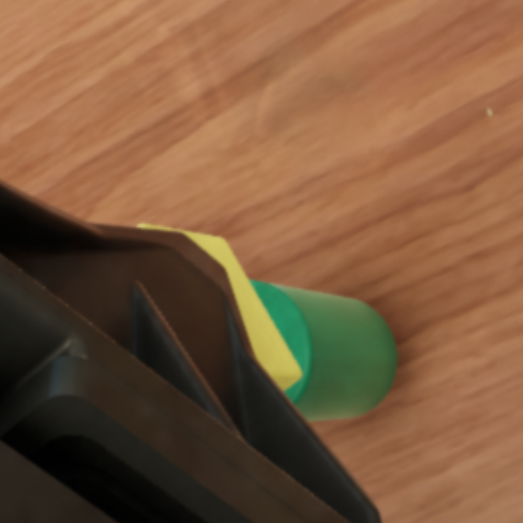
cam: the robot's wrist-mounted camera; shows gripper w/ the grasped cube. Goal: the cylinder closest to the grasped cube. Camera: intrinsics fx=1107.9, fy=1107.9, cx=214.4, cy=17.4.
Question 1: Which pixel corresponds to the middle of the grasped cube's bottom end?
(208, 347)
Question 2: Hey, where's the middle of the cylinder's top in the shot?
(243, 352)
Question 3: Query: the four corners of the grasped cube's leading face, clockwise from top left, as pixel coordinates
(120, 322), (225, 235), (307, 375), (192, 464)
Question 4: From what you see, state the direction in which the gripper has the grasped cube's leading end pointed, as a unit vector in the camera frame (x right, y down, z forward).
[0.51, 0.24, 0.83]
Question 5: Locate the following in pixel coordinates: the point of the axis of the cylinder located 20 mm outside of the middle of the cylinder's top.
(201, 351)
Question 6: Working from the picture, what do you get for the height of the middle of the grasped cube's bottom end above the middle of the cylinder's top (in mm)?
23 mm
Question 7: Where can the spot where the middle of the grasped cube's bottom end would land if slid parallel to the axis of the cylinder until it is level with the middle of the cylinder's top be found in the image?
(257, 349)
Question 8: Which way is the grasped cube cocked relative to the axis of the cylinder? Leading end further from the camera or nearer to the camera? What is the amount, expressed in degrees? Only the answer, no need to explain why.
Nearer, 5°
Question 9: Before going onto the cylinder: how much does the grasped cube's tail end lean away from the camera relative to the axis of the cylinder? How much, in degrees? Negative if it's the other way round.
5
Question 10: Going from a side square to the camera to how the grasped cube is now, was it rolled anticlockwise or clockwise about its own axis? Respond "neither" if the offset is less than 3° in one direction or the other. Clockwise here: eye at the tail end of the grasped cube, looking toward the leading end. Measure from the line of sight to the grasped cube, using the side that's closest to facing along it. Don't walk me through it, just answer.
Anticlockwise
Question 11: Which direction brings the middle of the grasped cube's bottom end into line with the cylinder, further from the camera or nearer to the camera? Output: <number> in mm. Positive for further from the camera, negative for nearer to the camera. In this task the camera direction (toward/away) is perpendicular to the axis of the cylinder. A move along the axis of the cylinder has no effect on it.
3
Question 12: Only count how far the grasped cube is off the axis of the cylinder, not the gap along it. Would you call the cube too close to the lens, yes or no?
Yes
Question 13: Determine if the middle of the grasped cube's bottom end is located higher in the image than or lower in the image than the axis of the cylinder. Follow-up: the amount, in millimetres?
Higher, 1 mm
